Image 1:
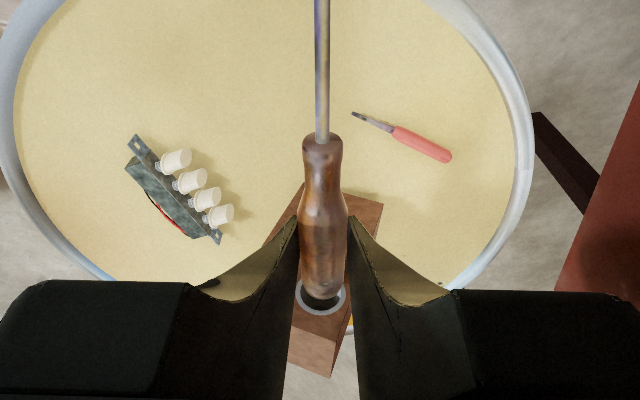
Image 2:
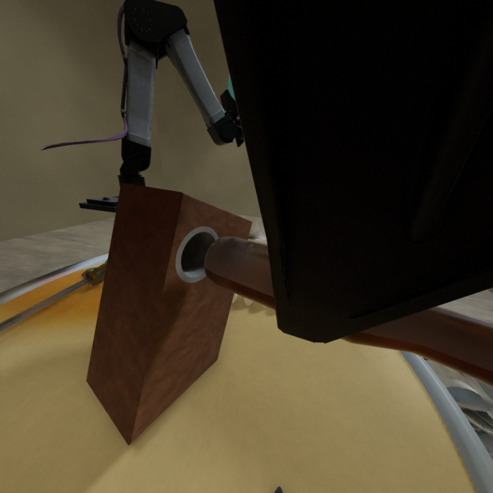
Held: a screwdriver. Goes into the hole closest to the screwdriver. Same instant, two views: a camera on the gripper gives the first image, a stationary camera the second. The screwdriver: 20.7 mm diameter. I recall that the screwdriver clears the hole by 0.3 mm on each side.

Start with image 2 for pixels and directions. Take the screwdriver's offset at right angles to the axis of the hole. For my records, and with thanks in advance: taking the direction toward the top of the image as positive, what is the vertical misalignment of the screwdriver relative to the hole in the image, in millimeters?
+1 mm
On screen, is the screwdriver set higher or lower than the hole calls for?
higher
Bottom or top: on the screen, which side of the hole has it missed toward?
top
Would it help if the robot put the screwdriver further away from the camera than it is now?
Yes
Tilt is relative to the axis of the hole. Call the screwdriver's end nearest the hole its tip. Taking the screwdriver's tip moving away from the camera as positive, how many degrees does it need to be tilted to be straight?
2.9°
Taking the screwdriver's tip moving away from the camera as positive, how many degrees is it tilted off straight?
-2.9°
